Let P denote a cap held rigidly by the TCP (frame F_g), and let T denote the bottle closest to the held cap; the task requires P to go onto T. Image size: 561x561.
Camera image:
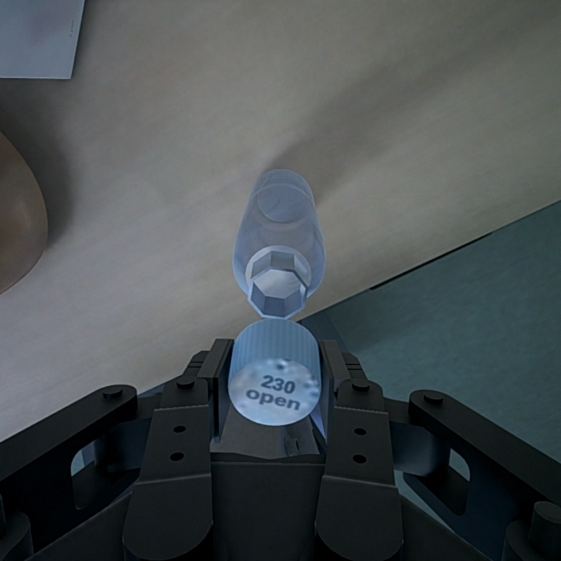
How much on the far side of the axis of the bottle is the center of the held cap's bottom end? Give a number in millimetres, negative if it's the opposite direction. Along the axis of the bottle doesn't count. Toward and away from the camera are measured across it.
10
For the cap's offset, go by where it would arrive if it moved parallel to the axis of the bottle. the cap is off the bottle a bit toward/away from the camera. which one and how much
away, 10 mm
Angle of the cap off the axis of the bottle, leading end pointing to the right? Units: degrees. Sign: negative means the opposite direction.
0
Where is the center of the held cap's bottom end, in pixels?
[275, 353]
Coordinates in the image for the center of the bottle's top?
[277, 294]
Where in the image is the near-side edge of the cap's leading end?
[277, 316]
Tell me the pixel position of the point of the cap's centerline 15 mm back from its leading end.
[274, 378]
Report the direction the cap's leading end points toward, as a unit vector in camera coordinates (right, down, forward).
[0.01, -0.46, 0.89]
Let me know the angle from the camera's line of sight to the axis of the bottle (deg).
28°
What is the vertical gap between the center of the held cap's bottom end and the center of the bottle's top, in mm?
31 mm
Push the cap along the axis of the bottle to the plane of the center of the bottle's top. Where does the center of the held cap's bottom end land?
[277, 312]
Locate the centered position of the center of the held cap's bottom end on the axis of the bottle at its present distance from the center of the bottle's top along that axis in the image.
[276, 332]
